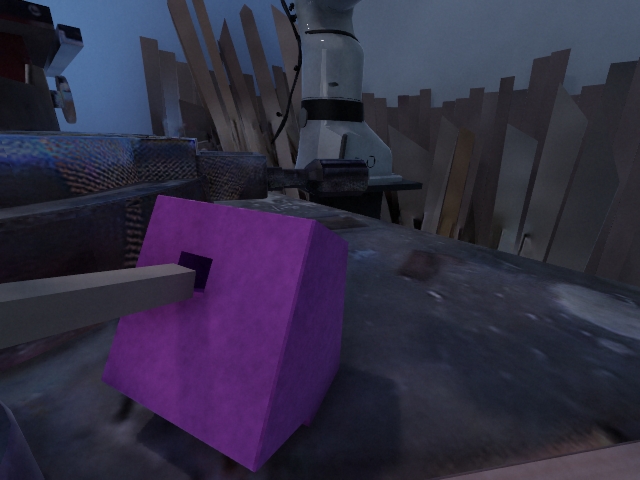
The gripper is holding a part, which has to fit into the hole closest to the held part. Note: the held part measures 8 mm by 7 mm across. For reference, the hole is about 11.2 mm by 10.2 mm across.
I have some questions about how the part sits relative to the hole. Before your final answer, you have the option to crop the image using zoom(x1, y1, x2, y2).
zoom(0, 170, 220, 390)
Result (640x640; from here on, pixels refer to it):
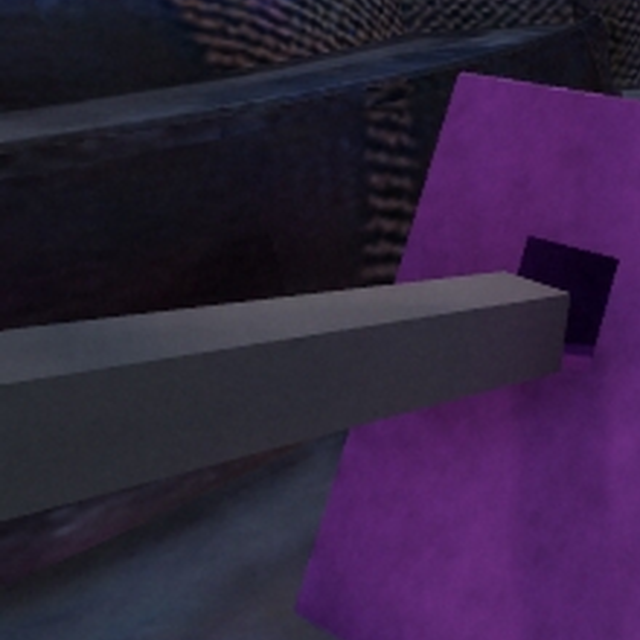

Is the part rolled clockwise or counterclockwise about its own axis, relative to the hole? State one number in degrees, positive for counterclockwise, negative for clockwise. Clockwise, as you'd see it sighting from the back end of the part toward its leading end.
-1.8

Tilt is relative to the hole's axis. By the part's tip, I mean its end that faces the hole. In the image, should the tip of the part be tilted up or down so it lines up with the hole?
down

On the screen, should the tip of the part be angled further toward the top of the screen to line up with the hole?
No

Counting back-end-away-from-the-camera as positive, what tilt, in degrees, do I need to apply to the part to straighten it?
-2.3 degrees

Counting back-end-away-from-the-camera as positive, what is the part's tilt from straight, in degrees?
2.3 degrees

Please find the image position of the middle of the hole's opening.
(557, 301)

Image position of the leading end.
(531, 320)

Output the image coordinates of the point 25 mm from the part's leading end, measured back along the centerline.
(173, 388)

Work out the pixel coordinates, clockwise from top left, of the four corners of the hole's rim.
(528, 235), (619, 259), (587, 372), (497, 342)

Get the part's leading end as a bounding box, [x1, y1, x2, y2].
[495, 271, 570, 371]

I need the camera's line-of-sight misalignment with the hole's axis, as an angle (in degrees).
45.2 degrees

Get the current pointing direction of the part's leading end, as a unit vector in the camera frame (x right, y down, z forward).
[0.39, -0.03, 0.92]

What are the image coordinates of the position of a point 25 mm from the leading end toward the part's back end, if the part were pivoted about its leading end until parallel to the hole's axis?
(192, 300)

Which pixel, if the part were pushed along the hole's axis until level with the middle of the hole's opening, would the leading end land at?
(553, 322)
